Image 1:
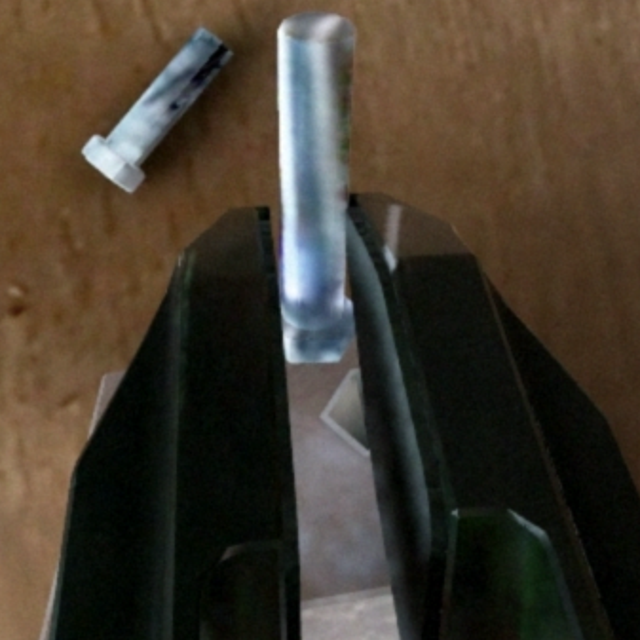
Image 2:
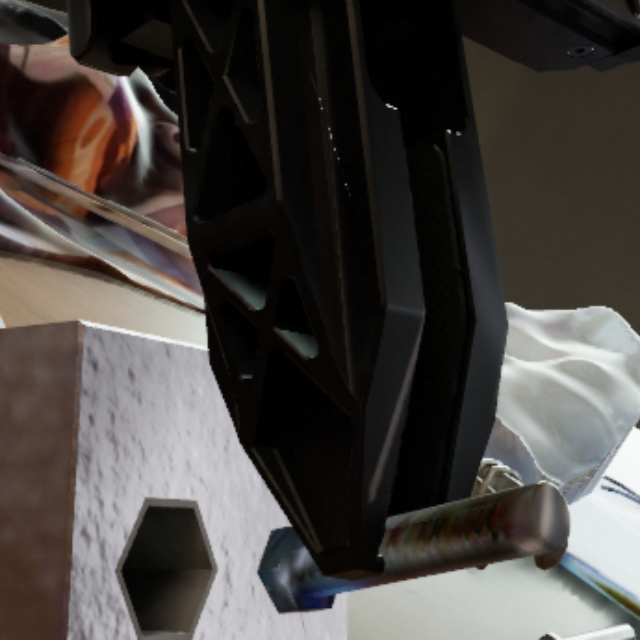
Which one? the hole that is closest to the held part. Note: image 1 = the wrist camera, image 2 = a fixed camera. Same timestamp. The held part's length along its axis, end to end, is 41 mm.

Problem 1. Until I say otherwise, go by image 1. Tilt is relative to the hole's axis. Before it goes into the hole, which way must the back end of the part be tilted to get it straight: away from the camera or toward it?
The back end must be tilted 10° away from the camera.
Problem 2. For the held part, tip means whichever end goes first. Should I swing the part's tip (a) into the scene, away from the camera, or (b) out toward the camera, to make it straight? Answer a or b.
b
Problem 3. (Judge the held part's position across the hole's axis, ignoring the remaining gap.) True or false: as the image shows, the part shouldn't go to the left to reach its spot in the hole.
True
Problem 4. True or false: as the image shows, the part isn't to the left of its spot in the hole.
False
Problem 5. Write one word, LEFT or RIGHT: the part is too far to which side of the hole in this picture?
LEFT
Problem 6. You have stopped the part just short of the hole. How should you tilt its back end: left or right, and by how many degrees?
Left, 11°
